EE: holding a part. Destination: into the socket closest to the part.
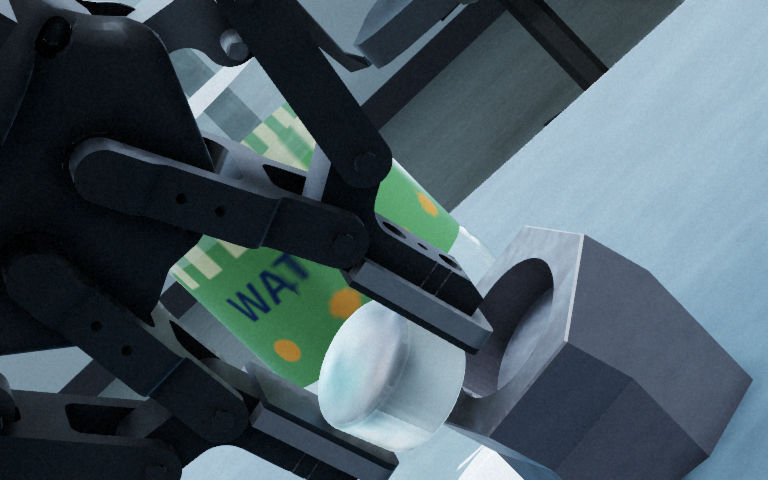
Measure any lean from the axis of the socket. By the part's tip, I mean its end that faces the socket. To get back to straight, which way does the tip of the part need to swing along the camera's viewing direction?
Toward the camera
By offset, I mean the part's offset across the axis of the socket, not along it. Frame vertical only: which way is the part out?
Toward the bottom
